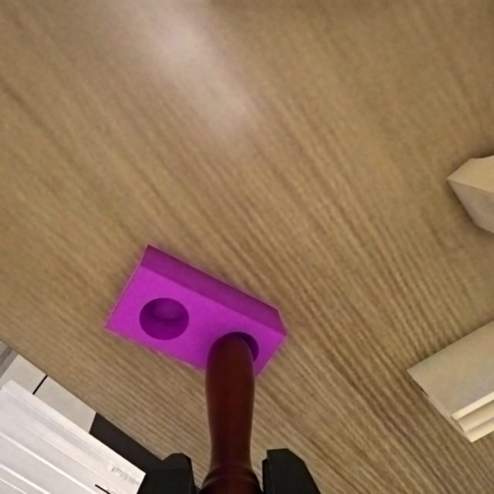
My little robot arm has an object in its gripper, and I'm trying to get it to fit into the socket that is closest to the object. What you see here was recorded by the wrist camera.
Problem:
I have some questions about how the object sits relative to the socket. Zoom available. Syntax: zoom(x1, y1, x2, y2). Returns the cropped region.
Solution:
zoom(100, 254, 340, 494)
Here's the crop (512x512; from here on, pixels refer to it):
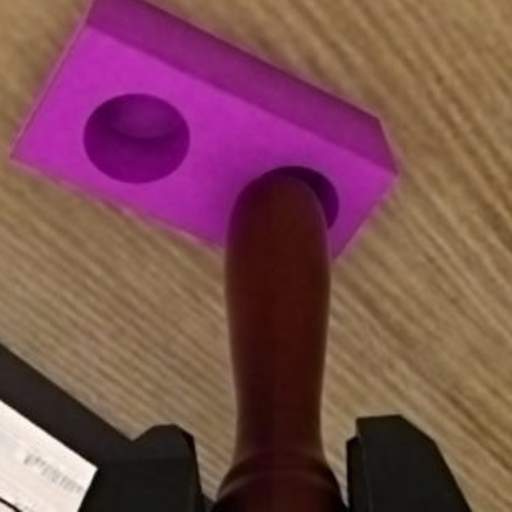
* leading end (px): (276, 208)
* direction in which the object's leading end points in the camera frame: [-0.05, -0.37, 0.93]
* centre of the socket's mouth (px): (290, 208)
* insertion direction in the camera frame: [-0.10, -0.36, 0.93]
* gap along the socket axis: 2.6 mm
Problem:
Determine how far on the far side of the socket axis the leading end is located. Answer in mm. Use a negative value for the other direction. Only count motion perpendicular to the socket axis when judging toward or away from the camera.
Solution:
-2.3
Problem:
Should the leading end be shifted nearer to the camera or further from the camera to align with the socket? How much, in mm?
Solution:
further, 2.3 mm
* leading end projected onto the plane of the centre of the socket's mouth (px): (275, 200)
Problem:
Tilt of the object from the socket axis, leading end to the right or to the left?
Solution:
right
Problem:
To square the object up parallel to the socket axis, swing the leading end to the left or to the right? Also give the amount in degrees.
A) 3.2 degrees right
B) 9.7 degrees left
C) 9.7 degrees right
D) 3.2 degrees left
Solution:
D
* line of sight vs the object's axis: 37.4 degrees
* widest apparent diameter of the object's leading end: 87 px
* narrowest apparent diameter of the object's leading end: 71 px
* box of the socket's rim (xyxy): [240, 166, 338, 248]
